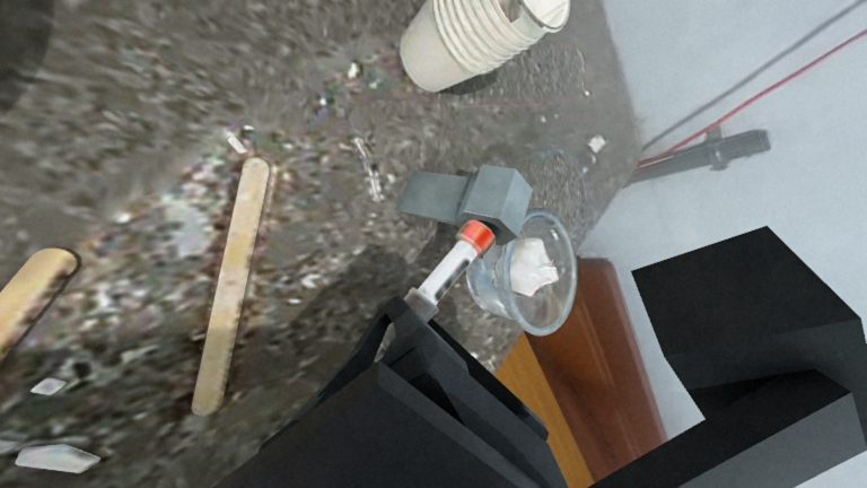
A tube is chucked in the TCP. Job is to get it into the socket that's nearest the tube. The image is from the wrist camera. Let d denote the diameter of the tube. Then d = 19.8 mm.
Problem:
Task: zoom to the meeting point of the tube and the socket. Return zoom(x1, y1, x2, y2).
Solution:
zoom(340, 180, 540, 380)
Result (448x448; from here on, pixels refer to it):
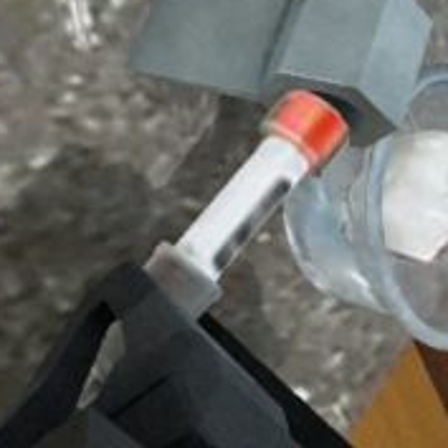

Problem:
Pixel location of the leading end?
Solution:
(320, 113)

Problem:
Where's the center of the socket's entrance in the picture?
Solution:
(324, 112)

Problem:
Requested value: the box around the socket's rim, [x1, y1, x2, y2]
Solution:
[283, 89, 366, 134]

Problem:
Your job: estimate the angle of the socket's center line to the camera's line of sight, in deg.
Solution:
65°

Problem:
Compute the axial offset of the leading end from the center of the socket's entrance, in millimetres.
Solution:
4.1 mm

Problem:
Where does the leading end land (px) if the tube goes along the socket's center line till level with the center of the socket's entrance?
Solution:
(325, 99)

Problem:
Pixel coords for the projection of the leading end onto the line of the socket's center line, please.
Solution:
(319, 126)

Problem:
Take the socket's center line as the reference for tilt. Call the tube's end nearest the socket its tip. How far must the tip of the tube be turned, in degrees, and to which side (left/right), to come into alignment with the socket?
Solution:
19 degrees, left

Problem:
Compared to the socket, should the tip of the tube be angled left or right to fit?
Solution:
Left.

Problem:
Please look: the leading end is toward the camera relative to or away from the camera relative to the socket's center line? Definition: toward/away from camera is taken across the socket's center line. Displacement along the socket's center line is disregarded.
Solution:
Toward

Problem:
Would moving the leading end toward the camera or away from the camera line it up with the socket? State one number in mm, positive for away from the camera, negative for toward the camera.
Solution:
7.6

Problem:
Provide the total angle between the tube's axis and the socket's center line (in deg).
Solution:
19°
